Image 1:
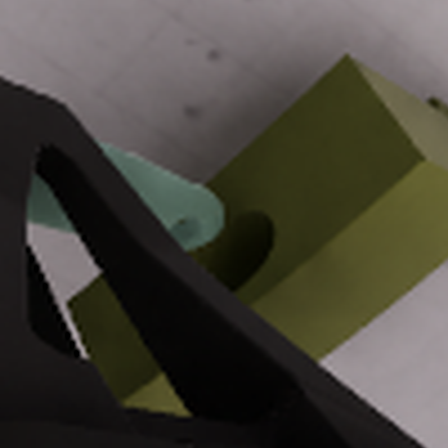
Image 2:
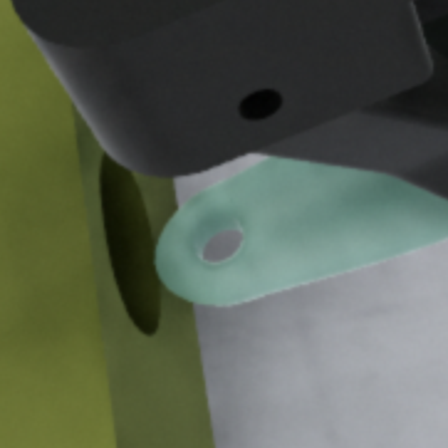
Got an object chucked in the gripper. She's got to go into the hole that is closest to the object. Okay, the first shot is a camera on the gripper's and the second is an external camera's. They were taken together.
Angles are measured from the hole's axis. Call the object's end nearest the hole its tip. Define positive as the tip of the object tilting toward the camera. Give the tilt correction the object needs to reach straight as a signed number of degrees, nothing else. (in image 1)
-12
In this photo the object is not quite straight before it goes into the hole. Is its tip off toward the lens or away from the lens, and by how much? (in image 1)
Toward the lens, 12°
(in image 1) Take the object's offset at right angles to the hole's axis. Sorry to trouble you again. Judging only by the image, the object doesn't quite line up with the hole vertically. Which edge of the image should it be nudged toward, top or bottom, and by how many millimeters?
Bottom, 5 mm
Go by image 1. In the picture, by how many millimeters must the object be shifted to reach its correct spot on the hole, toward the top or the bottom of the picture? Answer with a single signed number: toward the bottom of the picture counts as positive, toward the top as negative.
+5 mm
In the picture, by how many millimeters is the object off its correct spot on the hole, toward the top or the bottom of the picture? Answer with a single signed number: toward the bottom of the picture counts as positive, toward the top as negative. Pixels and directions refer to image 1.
-5 mm
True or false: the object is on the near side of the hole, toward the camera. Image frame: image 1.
False
